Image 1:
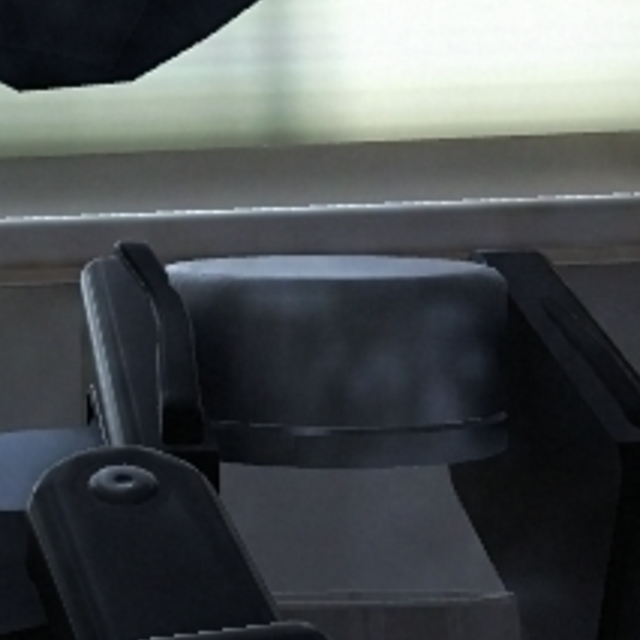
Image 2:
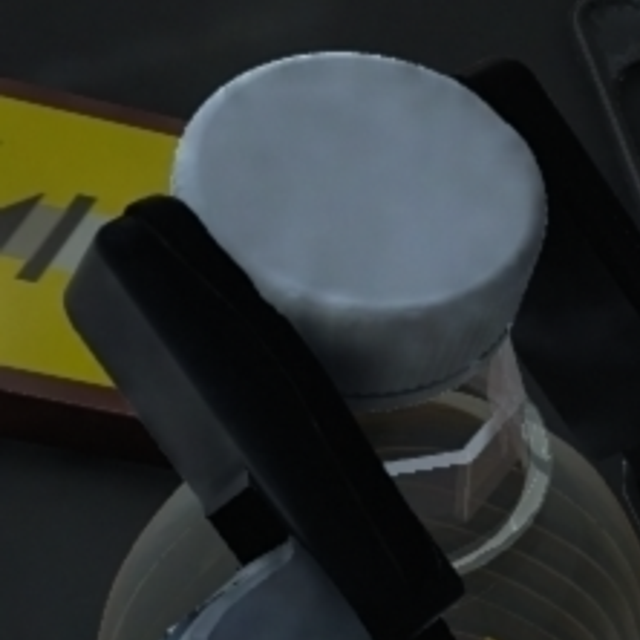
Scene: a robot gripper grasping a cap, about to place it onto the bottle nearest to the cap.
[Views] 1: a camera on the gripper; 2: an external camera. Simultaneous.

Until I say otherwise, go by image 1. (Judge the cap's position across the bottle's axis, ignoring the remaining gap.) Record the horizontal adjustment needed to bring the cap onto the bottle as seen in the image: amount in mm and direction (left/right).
2 mm right
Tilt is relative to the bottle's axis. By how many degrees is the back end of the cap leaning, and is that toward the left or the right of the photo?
2°, toward the right.
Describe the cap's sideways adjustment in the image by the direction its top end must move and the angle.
Left, 2°
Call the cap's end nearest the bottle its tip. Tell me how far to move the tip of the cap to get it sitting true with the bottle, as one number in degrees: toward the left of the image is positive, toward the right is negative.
-2°
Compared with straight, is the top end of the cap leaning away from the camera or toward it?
Toward
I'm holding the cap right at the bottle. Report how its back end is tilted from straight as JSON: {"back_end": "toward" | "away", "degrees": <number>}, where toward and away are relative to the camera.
{"back_end": "toward", "degrees": 10}
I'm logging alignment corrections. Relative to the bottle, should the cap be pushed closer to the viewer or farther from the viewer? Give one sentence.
It should be pushed closer to the viewer.
